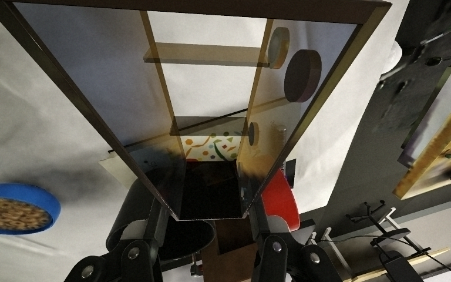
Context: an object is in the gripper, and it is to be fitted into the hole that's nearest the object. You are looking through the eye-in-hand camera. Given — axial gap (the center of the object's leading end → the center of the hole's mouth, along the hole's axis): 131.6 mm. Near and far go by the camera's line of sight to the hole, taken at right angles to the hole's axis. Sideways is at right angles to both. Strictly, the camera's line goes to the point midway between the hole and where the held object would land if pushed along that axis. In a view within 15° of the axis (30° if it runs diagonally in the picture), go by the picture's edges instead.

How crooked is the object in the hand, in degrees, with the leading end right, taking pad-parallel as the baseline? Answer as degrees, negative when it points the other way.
0

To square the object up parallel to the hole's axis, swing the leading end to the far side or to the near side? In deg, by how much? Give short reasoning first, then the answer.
Leading end at [211, 187]
50 mm back along its center line: [210, 161]
If it were straight, that would be at [194, 152]
The difference has a component of 12.6 px to the near side
At about 0.84 px/mm, that's 12.6 / 0.84 = 15.0 mm
Its back end leans asin(15.0 / 50) = 17° that way, so its leading end points to the far side
Final answer: 17° to the near side

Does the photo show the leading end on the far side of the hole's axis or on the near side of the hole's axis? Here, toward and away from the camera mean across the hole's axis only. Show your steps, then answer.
Leading end at [211, 187], hole at [232, 227]
Gap along the axis ≈ 131.6 mm
Pushed straight in, it lands at [235, 235]
Its miss has a component of 8.5 px to the near side
Scale that way ≈ 0.67 px/mm
Offset = 8.5 / 0.67 = 12.7 mm
Final answer: near side

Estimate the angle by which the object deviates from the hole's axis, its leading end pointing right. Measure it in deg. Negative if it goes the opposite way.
-9

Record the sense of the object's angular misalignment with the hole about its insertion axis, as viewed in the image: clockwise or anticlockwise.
clockwise
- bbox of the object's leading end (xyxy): [176, 162, 244, 221]
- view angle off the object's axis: 22°
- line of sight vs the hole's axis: 23°
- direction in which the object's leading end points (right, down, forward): [-0.06, 0.63, 0.78]
